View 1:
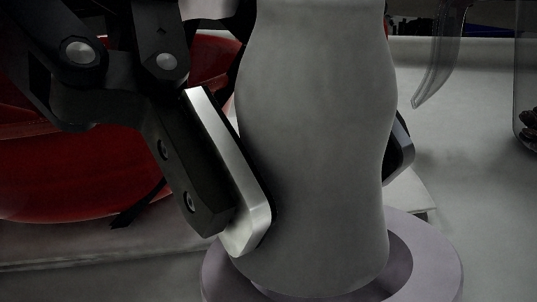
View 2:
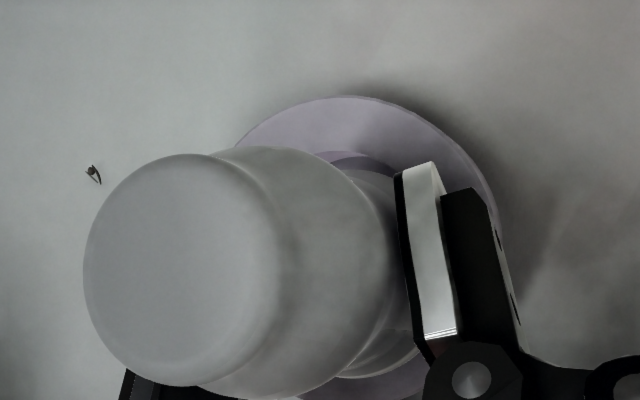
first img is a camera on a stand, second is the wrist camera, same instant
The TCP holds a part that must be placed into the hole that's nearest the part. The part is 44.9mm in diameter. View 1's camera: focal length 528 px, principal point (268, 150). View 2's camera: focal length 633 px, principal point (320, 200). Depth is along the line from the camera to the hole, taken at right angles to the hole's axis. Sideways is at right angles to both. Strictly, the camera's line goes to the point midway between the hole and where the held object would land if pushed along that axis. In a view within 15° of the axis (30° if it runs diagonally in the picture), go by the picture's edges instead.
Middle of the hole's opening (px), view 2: (335, 251)
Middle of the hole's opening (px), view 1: (327, 256)
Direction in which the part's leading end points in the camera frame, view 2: [0.35, 0.11, 0.93]
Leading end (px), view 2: (349, 271)
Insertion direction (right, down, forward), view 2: [0.31, -0.01, 0.95]
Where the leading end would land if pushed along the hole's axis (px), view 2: (354, 269)
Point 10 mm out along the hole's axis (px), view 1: (326, 225)
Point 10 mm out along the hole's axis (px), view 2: (322, 255)
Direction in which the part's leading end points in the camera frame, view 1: [-0.01, 0.88, 0.47]
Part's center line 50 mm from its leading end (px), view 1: (316, 69)

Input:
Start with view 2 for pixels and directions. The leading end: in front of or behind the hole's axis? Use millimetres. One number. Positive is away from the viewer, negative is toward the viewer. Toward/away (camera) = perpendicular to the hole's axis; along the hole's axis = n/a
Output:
-3

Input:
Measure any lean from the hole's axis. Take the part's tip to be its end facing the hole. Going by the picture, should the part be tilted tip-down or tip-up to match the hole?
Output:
tip-up

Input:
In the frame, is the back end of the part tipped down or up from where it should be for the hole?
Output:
up
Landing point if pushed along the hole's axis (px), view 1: (307, 253)
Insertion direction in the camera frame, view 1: [0.07, 0.92, 0.38]
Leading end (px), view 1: (306, 241)
